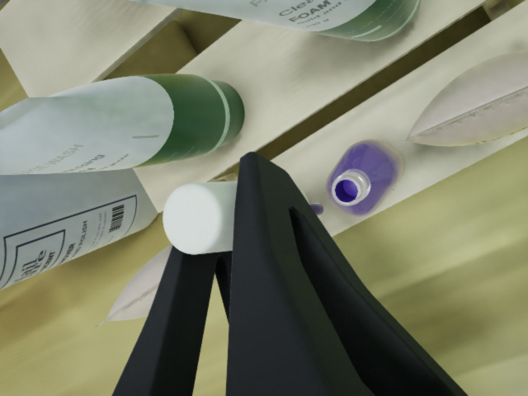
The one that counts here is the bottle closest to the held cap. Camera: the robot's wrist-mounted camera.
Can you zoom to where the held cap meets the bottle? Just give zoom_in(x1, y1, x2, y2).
zoom_in(290, 140, 390, 240)
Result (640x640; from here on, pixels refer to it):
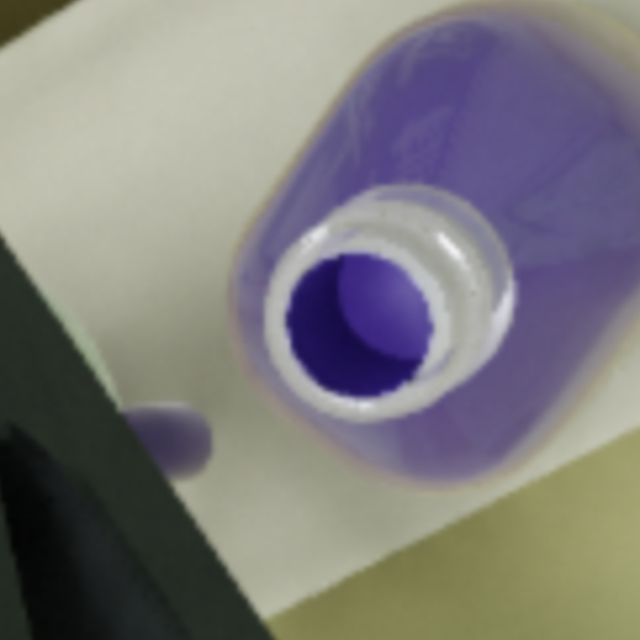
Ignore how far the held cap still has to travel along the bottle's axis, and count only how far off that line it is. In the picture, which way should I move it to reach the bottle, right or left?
left
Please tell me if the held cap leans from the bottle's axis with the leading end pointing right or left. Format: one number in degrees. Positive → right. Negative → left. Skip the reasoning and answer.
5
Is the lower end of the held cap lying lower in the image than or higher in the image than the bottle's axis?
Higher
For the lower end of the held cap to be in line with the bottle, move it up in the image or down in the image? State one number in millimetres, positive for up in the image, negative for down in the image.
-3.4
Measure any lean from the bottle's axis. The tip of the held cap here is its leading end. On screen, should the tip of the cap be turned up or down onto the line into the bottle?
up
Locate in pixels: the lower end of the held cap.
x=185, y=442
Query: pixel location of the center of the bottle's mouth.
x=358, y=325
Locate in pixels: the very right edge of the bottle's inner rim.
x=431, y=331
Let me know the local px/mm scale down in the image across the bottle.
16.1
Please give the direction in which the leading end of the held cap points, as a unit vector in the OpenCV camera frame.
[0.46, -0.01, 0.89]
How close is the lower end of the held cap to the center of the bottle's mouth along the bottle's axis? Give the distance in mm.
46.5 mm
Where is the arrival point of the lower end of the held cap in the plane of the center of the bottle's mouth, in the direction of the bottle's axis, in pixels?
x=414, y=274
